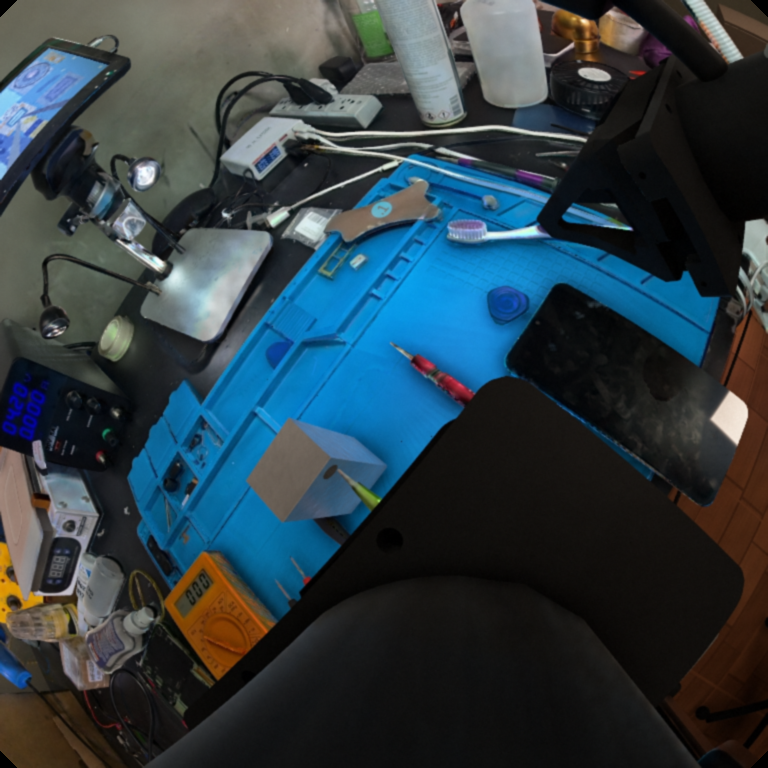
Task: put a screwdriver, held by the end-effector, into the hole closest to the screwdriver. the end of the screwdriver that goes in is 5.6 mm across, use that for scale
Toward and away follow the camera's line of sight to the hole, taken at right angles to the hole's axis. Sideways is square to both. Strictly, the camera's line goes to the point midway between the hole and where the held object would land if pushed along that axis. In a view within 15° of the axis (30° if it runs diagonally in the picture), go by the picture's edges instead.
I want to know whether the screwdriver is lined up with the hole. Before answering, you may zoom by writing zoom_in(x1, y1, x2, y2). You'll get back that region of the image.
zoom_in(300, 420, 400, 520)
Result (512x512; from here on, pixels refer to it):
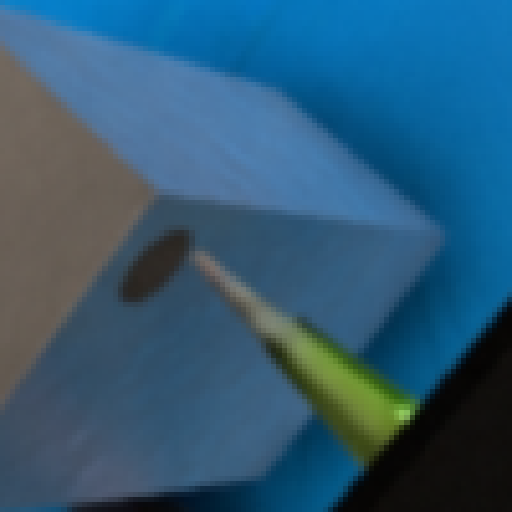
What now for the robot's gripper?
Move the screwdriver 3 mm toward the bottom of the picture and 3 mm further from the camera. Then guide it straight in.
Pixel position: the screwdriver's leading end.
[194, 254]
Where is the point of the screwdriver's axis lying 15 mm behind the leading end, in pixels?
[314, 366]
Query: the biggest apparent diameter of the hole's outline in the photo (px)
97 px
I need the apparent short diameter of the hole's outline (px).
39 px
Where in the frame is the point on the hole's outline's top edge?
[190, 230]
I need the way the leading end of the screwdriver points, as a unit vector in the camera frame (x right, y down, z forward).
[-0.72, -0.55, 0.42]
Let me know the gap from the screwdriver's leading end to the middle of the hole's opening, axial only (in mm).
3 mm
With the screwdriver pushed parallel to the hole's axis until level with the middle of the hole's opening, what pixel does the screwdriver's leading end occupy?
[172, 233]
